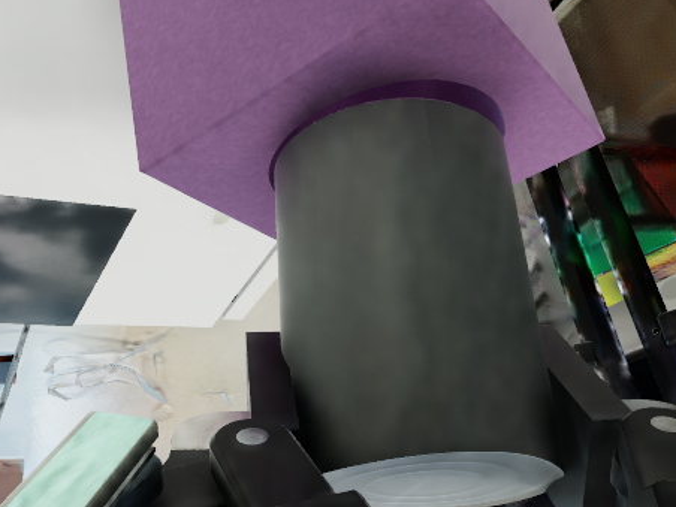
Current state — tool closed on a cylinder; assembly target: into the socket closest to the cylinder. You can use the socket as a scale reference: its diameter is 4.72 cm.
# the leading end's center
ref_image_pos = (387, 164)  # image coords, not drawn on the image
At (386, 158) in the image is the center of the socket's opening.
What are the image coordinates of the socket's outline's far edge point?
(401, 213)
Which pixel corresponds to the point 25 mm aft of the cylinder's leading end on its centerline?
(401, 281)
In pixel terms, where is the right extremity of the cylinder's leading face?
(504, 143)
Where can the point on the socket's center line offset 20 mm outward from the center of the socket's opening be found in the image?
(409, 243)
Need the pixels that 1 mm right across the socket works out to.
5.1
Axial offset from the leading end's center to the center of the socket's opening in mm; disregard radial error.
5.1 mm
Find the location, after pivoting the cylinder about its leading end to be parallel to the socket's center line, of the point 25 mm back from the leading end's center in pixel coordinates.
(418, 278)
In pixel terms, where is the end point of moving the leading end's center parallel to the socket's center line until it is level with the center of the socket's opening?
(381, 142)
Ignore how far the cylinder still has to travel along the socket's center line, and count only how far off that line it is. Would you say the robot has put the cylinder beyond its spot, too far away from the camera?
No
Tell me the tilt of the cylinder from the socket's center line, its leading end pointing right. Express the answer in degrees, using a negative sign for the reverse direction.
7
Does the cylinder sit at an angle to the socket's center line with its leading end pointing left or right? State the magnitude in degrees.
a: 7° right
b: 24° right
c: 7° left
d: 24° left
a
